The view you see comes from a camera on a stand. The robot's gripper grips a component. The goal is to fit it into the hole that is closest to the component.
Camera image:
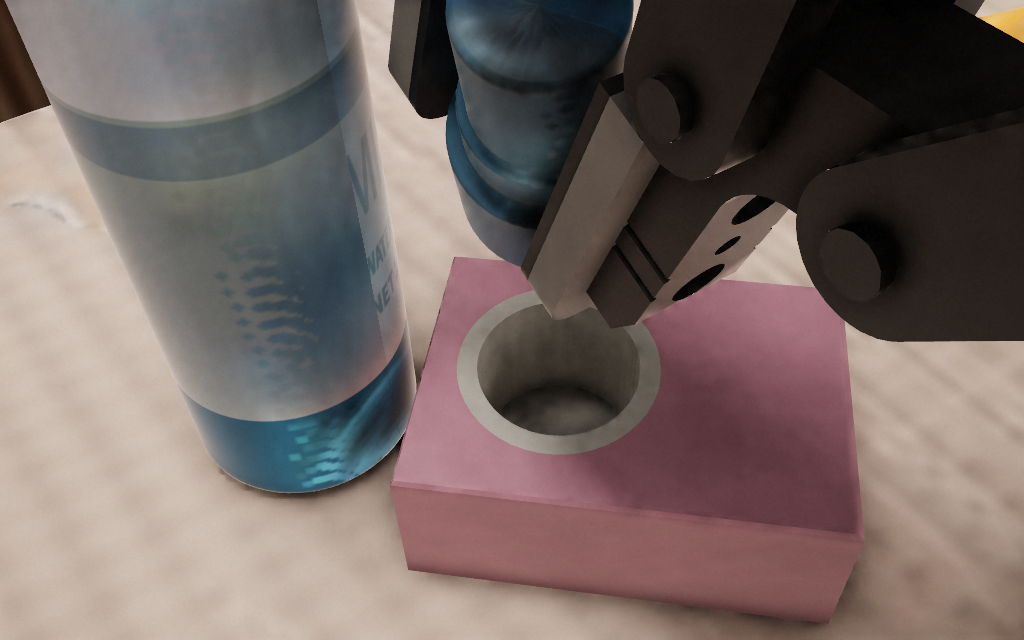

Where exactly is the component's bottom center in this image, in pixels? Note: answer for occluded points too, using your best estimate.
(552, 183)
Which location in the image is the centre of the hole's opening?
(558, 364)
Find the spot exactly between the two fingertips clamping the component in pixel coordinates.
(550, 137)
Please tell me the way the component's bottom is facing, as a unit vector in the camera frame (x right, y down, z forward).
[0.07, 0.29, 0.95]
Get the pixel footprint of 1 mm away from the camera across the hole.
5.1
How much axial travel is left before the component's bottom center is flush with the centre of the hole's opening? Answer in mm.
31.8 mm
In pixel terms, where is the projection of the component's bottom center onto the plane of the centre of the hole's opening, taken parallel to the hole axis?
(552, 345)
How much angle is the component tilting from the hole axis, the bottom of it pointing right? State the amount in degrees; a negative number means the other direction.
+2
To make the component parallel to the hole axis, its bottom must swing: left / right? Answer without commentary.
Left
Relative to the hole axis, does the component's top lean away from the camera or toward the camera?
Toward
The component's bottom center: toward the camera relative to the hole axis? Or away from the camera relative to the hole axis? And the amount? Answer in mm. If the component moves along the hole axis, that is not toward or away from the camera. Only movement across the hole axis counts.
Away, 4.0 mm
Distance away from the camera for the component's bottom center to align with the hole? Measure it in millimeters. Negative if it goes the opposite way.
-4.0
